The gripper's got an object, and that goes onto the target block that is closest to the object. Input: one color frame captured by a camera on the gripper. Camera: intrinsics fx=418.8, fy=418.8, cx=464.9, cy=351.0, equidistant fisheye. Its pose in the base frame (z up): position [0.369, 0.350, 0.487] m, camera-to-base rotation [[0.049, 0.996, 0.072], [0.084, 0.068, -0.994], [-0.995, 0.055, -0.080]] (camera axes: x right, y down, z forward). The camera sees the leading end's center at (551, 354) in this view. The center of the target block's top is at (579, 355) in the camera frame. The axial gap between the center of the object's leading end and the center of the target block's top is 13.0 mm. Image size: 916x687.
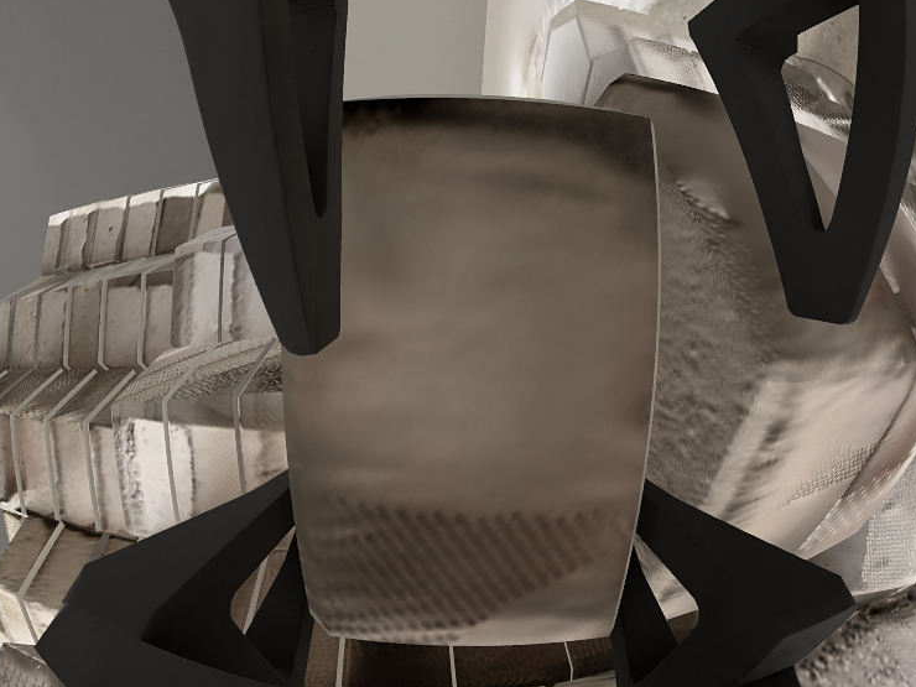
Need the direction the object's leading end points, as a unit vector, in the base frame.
[0.07, 0.07, -0.99]

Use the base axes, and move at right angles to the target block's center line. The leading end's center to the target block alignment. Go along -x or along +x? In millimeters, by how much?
1.3 mm +x

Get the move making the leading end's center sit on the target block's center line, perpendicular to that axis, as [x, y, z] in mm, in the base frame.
[1.3, -0.7, 0.0]

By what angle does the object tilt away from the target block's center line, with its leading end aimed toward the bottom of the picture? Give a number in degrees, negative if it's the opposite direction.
4

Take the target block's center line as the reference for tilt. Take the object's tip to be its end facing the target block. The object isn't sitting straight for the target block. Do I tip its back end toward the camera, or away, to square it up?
Toward

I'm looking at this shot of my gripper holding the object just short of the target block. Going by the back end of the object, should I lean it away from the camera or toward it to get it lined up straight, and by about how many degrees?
Toward the camera, 4°

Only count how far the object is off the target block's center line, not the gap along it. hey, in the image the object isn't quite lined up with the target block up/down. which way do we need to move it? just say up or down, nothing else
down

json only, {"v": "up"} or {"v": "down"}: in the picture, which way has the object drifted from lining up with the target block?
{"v": "up"}

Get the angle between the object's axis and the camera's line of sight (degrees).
77

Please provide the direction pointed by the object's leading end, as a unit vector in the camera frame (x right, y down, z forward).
[1.00, 0.02, 0.01]

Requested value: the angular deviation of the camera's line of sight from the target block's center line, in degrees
70

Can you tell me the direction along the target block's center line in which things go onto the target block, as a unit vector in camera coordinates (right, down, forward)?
[1.00, -0.06, 0.08]

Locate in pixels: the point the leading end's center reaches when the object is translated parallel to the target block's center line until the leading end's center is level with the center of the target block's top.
(580, 352)

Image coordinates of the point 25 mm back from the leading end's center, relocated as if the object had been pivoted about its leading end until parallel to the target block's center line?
(491, 357)

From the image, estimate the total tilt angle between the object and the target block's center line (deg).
6
